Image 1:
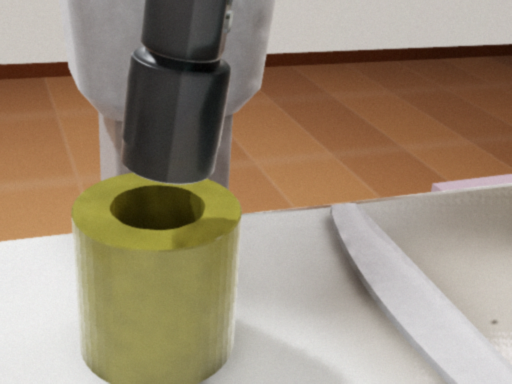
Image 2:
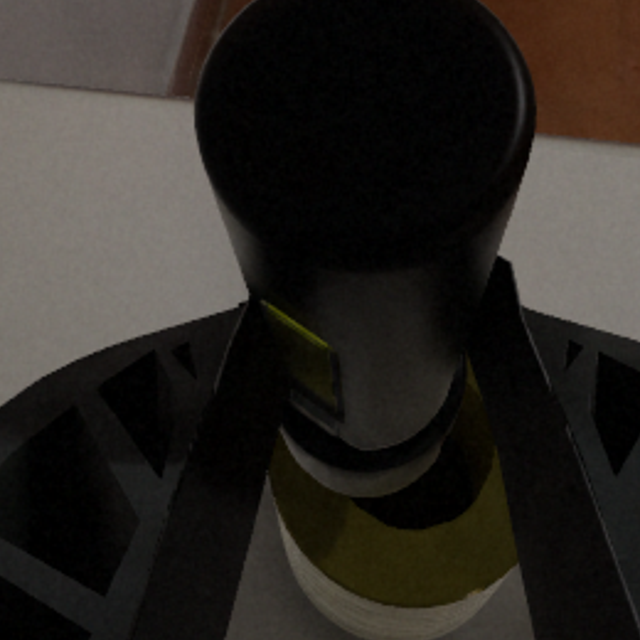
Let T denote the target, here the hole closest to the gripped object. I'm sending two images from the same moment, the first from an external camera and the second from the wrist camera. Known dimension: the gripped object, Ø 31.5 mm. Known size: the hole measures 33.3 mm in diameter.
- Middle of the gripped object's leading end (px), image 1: (167, 164)
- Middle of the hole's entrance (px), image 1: (158, 206)
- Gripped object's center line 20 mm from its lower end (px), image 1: (175, 106)
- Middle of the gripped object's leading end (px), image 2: (366, 407)
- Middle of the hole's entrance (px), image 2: (412, 439)
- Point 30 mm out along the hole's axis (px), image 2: (423, 390)
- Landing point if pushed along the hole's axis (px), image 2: (364, 439)
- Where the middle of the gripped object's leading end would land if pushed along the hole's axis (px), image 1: (167, 219)

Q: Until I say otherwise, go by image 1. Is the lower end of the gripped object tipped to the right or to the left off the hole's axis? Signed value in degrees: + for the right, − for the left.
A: -7

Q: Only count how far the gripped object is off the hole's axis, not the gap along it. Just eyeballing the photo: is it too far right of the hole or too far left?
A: It's too far right.

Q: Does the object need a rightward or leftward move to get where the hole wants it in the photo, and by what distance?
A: Leftward, 3 mm

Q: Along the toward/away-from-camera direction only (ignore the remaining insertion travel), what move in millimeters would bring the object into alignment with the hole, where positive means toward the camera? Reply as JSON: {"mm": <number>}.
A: {"mm": -9}

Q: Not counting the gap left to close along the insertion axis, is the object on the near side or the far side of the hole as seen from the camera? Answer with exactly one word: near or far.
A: near

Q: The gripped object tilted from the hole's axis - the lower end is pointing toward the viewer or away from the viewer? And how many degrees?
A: 1 degree toward

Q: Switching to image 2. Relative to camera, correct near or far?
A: Far

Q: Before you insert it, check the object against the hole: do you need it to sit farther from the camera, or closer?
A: Farther
